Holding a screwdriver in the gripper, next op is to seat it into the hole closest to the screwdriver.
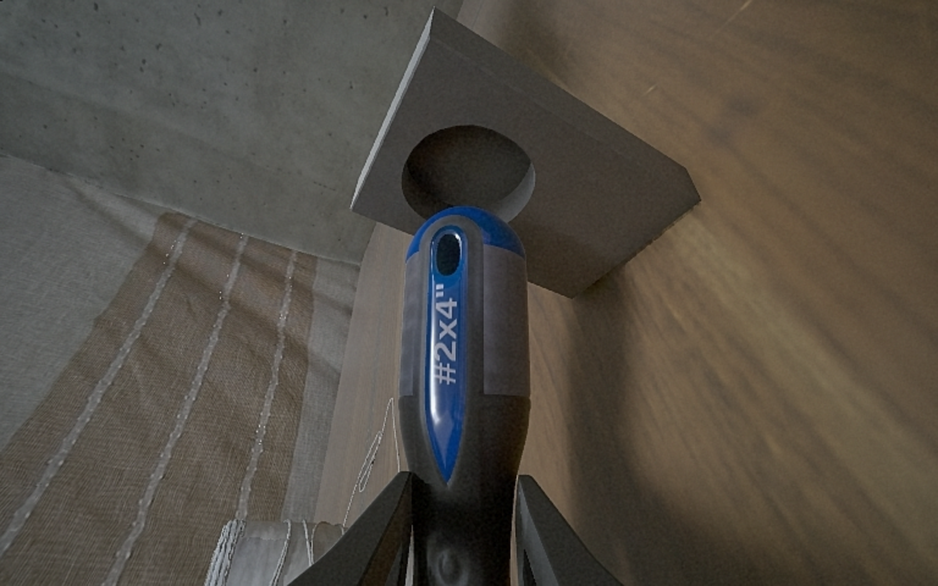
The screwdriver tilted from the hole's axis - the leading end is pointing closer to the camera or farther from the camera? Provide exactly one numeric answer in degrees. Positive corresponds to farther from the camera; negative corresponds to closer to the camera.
-19
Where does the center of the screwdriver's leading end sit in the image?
[466, 215]
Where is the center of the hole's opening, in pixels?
[467, 185]
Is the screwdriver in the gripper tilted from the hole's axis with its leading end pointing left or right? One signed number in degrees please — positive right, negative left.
-1
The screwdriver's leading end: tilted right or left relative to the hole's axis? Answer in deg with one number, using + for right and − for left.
-1
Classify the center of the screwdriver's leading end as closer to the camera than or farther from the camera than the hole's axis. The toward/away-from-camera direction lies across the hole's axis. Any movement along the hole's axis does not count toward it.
Farther
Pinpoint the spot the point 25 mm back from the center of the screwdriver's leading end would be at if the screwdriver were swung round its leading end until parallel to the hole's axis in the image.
[463, 281]
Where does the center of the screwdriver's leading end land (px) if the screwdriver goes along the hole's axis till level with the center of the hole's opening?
[466, 203]
